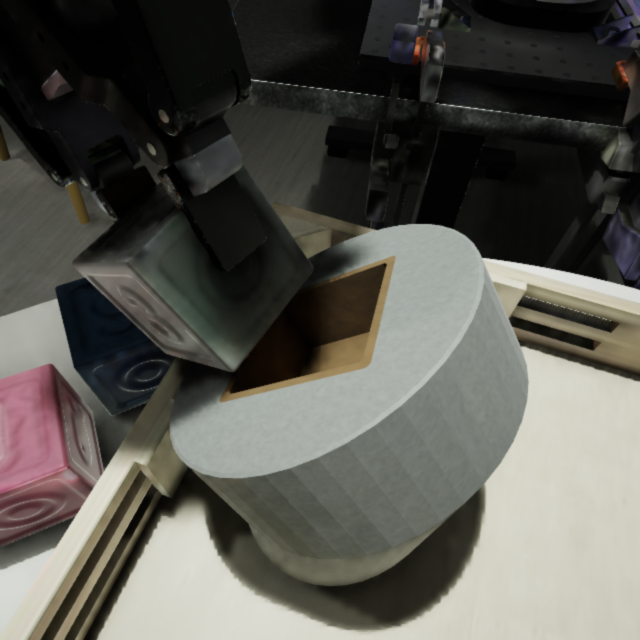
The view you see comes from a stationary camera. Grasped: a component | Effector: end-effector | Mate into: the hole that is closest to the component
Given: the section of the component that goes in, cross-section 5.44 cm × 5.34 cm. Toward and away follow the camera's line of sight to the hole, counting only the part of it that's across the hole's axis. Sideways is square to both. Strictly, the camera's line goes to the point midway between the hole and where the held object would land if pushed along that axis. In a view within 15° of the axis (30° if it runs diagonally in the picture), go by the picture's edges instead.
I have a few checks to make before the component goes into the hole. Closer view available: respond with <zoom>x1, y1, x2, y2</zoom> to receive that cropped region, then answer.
<zoom>70, 80, 450, 460</zoom>
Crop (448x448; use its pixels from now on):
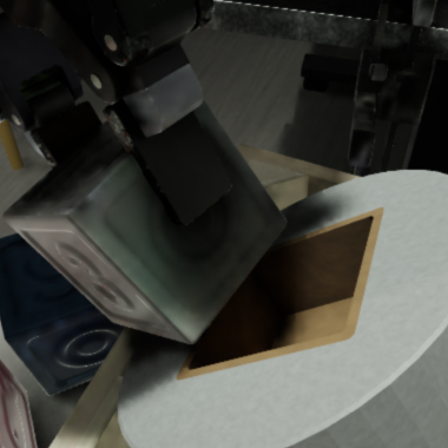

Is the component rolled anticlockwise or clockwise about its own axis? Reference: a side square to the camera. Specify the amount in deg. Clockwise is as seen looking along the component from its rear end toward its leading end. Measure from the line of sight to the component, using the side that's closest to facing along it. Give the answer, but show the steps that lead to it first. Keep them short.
Across its leading end, its midline runs from (149,334) to (242,223)
Square to the camera, that would run from (138,326) to (256,226)
So it's rolled about 22° anticlockwise
Final answer: Anticlockwise, 22°

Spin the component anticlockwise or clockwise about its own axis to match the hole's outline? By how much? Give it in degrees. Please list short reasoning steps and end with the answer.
Across its leading end, its midline runs from (149,334) to (242,223)
Matched to the hole, that would run from (172,334) to (220,227)
So it's rolled about 25° clockwise
Final answer: Anticlockwise, 25°

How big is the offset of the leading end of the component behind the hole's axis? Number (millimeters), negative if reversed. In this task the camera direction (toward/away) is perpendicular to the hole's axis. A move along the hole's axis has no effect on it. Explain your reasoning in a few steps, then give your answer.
Leading end at (198,275), hole at (284,289)
Gap along the axis ≈ 10.6 mm
Pushed straight in, it lands at (215,297)
Its miss has a component of 34.4 px away from the viewer
Scale that way ≈ 1.25 px/mm
Offset = 34.4 / 1.25 = 27.5 mm
Final answer: 27.5

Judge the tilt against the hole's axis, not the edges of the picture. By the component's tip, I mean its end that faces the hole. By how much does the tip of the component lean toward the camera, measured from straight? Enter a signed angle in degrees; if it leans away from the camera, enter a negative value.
-6°
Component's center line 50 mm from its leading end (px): (102,164)
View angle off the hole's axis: 63°
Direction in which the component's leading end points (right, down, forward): [0.50, 0.67, 0.55]
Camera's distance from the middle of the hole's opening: 18.0 cm
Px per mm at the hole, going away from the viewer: 1.4
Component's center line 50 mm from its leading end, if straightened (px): (106,157)
